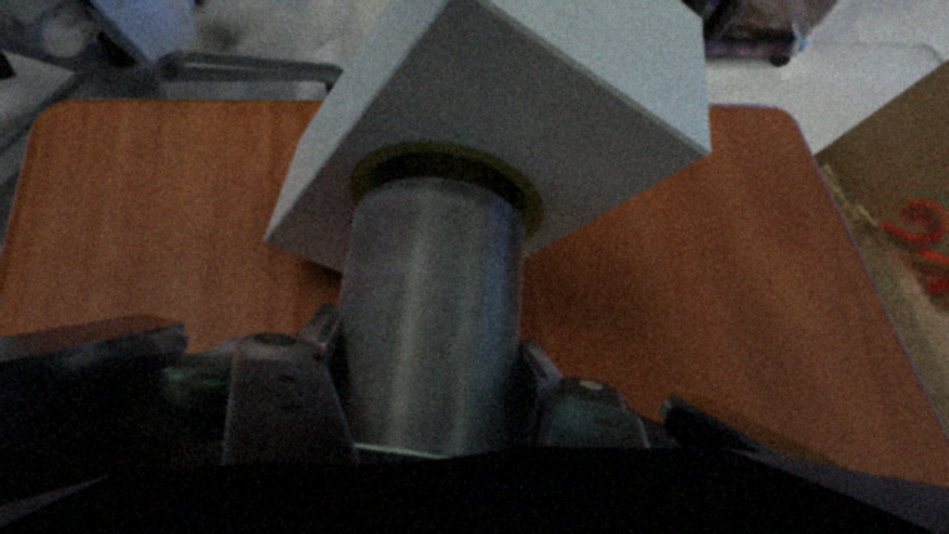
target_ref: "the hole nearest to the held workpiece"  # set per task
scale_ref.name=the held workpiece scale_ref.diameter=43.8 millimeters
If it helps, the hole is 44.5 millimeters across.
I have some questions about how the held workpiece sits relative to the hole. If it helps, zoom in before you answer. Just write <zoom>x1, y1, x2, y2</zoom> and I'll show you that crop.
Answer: <zoom>150, 0, 650, 500</zoom>
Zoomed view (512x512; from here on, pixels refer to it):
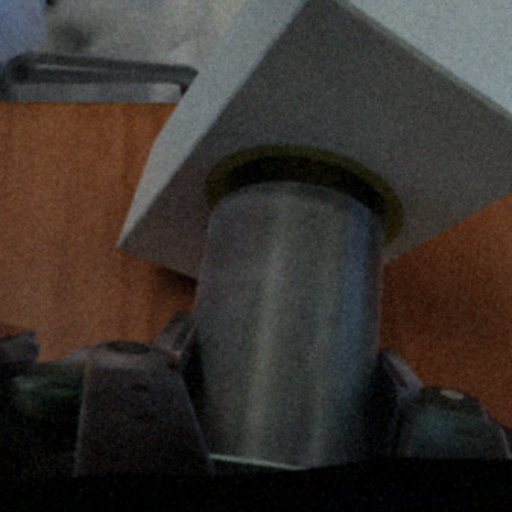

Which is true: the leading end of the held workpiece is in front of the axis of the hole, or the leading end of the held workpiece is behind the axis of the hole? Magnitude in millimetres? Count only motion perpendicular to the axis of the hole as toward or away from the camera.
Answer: in front, 2 mm

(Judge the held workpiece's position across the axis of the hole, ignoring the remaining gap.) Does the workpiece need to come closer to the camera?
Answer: No.

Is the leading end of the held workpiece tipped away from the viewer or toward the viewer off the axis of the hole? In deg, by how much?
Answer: toward, 0.4°

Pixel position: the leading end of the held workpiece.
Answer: [297, 233]

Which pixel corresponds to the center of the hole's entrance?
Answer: [303, 211]

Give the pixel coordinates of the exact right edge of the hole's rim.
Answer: [386, 227]

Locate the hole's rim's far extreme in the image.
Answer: [295, 252]

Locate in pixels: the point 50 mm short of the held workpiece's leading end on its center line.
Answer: [273, 431]

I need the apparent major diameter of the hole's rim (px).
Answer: 171 px

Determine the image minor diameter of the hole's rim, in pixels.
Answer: 95 px

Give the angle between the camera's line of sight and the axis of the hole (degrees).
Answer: 56.3°

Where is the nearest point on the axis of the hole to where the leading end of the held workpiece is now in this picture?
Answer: [298, 238]

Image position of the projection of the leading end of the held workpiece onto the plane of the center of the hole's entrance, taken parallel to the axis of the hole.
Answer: [303, 205]
